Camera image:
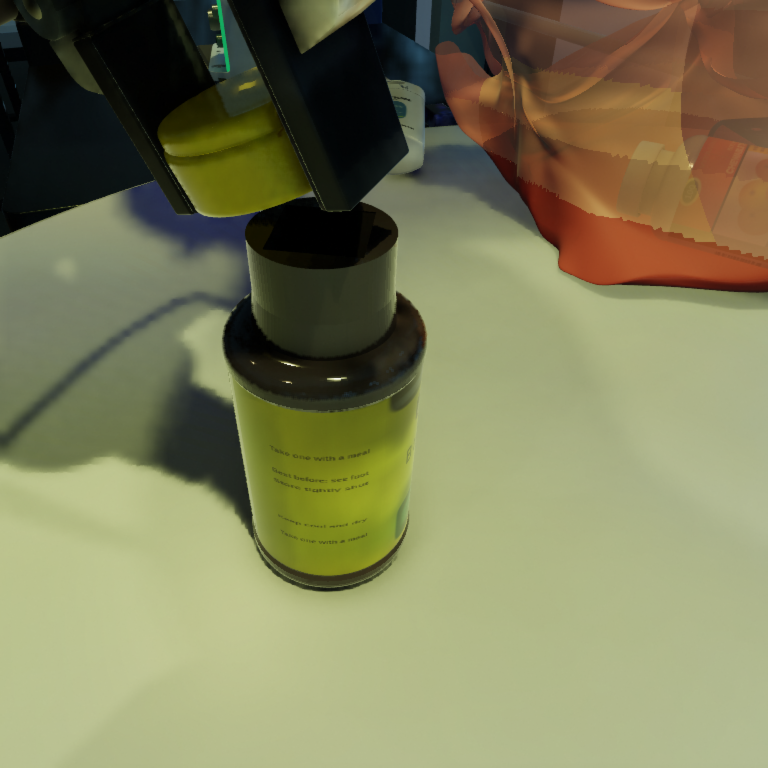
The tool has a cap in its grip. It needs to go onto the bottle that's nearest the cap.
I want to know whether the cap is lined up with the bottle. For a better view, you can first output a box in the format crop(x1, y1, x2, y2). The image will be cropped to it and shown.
crop(100, 80, 540, 520)
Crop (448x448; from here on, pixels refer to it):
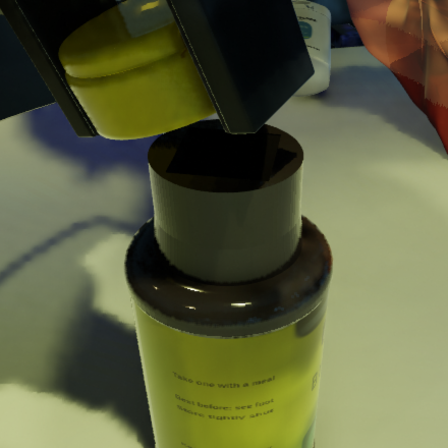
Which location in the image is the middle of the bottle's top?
[226, 151]
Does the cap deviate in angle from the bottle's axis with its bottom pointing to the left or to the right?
right
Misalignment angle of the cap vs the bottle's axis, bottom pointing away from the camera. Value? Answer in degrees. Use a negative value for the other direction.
-3.5
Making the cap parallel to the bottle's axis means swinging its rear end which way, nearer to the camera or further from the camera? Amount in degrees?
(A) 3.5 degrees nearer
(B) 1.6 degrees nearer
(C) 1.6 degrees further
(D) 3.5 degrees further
A
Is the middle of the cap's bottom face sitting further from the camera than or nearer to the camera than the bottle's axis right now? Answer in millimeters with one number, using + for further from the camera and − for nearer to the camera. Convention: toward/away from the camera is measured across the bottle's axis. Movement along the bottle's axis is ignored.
4.1
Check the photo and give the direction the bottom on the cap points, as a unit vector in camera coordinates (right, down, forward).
[0.31, 0.73, 0.61]
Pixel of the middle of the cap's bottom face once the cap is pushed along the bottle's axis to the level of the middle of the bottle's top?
[191, 144]
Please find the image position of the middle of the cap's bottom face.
[187, 88]
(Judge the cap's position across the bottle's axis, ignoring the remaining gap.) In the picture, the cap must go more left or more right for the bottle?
More right
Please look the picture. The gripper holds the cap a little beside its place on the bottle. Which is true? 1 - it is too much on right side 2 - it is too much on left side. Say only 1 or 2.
2
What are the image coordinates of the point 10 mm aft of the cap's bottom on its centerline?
[166, 39]
